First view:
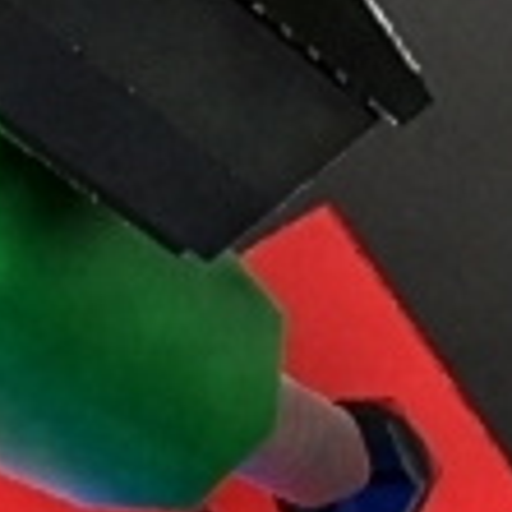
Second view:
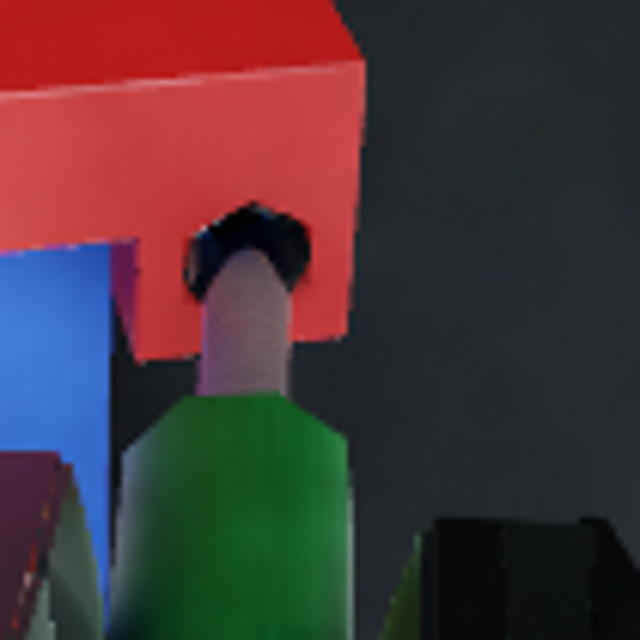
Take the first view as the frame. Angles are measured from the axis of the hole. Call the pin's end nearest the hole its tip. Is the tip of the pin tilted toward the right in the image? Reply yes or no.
yes

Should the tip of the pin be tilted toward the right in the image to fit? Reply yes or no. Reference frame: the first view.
no
